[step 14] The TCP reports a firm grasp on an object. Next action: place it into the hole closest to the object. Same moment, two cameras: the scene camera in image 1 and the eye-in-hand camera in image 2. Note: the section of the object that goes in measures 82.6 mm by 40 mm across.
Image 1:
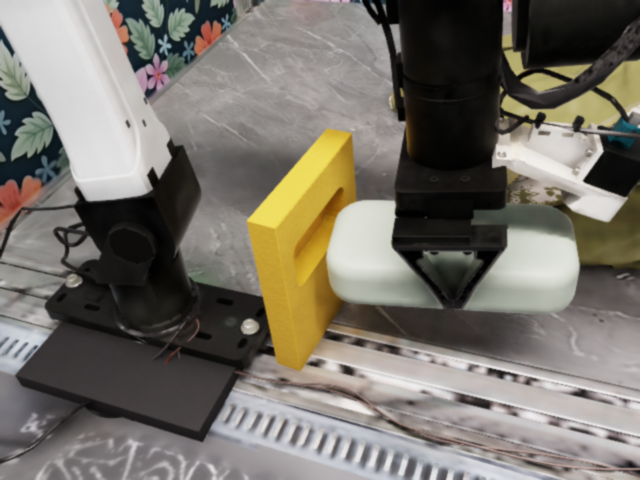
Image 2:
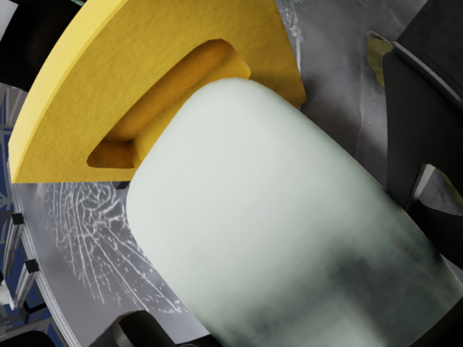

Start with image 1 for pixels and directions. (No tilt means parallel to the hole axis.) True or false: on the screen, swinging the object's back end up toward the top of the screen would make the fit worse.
True

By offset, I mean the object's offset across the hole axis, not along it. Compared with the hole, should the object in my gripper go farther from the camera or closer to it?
It should go closer to the camera.

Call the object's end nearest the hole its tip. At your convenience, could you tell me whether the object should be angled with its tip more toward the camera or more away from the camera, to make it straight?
Away

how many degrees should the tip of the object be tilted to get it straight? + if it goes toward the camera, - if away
-10°

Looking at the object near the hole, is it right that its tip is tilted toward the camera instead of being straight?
Yes

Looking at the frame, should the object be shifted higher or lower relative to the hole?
Higher

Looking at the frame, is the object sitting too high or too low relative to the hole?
Too low

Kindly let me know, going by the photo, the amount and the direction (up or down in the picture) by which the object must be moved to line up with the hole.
Up, 7.8 mm
